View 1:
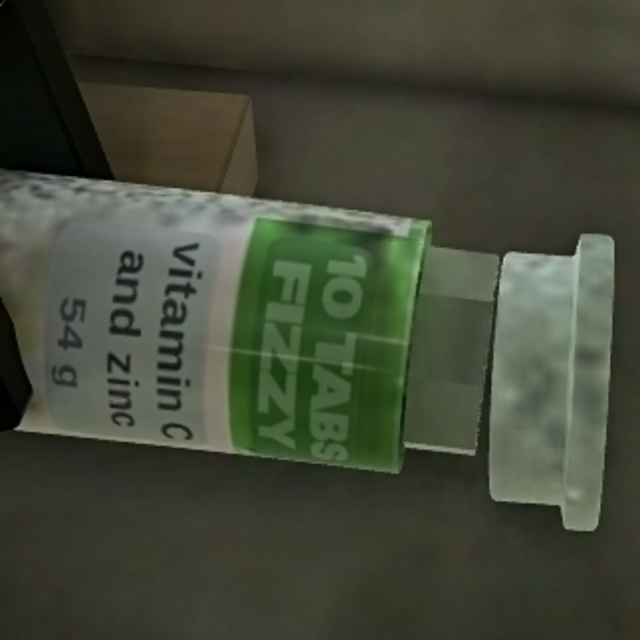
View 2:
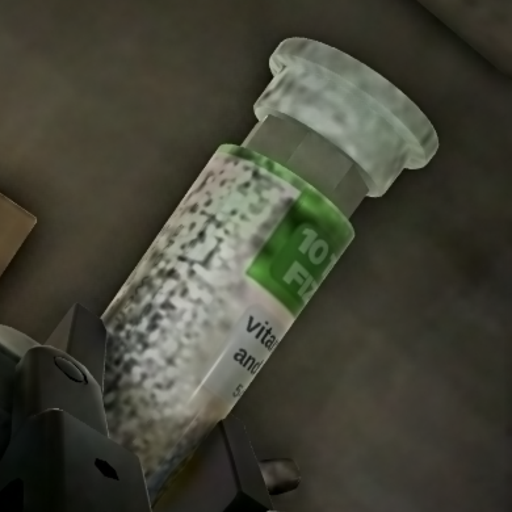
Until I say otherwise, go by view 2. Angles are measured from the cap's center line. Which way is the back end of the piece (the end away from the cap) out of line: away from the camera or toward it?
Toward it

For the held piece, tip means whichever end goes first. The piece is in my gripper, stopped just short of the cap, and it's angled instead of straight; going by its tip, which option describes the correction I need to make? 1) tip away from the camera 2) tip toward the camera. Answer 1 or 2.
2

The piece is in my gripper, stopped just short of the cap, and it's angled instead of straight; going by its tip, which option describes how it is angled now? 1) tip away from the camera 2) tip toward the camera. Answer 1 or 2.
1

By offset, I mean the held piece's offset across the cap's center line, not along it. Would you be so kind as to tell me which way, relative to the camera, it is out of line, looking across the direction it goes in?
Toward the camera

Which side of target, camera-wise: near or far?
Near.
